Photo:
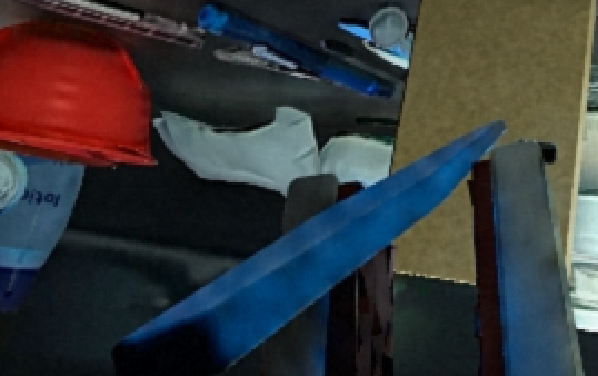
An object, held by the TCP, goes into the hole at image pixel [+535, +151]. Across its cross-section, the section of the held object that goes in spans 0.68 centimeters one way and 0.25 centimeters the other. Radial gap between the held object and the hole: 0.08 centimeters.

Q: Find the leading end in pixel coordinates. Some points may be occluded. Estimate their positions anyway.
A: [491, 129]
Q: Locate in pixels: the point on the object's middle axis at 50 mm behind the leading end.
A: [455, 154]
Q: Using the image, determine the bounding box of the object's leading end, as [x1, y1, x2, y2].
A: [476, 119, 506, 140]
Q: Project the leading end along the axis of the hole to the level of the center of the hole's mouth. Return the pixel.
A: [498, 138]
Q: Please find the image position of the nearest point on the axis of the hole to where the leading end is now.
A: [530, 143]
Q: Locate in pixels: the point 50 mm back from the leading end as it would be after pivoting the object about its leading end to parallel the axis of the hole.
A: [448, 78]
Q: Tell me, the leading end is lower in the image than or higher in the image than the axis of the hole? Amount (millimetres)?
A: higher, 3 mm
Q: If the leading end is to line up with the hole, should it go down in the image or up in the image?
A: down
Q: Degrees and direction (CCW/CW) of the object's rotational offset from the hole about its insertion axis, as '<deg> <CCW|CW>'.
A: 27 CCW
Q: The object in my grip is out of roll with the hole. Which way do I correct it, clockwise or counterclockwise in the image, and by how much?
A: Clockwise, by 27°.
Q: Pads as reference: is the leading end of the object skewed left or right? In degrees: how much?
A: 0 degrees
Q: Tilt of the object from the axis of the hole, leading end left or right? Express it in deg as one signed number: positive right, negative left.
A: -1
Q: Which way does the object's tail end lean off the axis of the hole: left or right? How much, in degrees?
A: right, 1 degree
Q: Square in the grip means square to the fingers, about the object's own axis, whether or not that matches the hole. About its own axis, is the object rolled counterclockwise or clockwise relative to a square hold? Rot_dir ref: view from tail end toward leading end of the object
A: counterclockwise
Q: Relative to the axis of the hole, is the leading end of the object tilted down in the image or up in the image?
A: up
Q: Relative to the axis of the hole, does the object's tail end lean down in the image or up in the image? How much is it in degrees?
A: down, 12 degrees
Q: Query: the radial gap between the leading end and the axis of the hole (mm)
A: 8 mm
